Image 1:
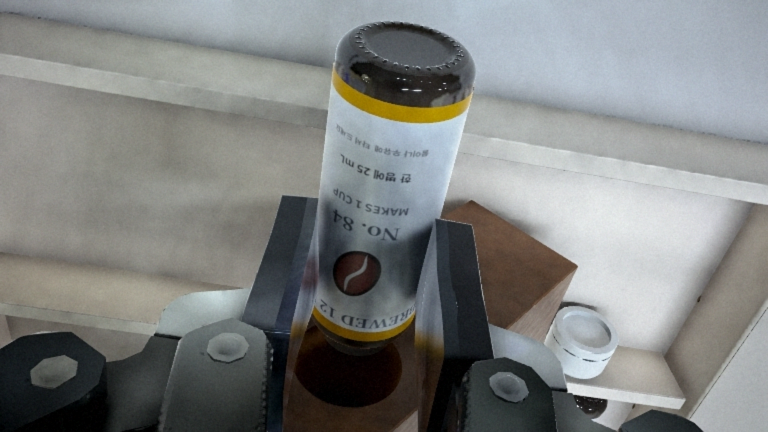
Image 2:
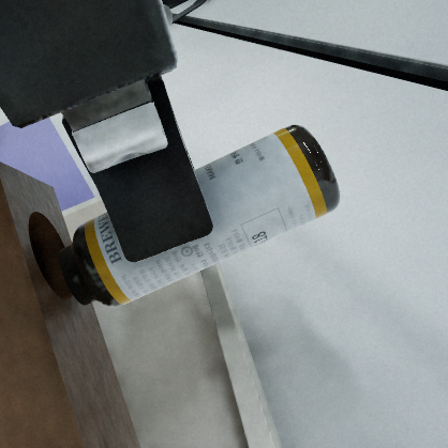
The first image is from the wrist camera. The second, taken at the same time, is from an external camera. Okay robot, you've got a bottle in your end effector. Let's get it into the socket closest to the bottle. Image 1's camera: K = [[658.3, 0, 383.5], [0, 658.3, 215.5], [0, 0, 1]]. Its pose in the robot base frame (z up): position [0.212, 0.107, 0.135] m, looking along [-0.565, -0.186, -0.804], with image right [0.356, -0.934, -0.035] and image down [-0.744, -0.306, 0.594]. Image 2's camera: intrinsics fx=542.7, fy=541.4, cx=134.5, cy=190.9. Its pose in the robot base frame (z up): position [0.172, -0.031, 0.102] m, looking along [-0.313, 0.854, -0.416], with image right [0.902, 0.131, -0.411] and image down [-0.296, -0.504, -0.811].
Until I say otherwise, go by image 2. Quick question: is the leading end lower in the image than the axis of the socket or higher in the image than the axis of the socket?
Lower
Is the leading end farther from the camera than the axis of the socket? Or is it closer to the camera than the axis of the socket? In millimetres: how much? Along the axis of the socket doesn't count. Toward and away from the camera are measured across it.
2.8 mm farther
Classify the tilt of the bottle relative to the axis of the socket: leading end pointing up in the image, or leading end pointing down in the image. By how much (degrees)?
2.7 degrees down
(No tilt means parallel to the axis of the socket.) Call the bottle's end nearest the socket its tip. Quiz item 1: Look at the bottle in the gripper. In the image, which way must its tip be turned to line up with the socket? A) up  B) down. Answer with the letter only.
A
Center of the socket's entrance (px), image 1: (347, 360)
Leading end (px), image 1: (357, 327)
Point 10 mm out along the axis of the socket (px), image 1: (354, 329)
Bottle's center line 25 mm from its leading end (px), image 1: (372, 246)
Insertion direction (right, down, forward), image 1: [-0.18, 0.79, 0.59]
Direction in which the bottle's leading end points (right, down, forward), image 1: [-0.15, 0.77, 0.62]
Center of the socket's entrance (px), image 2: (52, 255)
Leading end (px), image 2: (74, 276)
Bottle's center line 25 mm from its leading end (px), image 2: (159, 237)
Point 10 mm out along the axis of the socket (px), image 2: (87, 240)
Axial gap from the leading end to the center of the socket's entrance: 2.4 mm
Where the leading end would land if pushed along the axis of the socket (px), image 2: (66, 280)
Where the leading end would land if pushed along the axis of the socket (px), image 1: (355, 335)
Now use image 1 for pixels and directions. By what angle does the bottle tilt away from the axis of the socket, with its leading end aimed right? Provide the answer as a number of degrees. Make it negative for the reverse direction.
1.5
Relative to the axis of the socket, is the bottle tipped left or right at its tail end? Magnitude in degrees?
1.5 degrees left
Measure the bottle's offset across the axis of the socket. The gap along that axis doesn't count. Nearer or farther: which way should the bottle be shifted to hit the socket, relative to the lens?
Nearer
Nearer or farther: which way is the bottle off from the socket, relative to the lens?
Farther
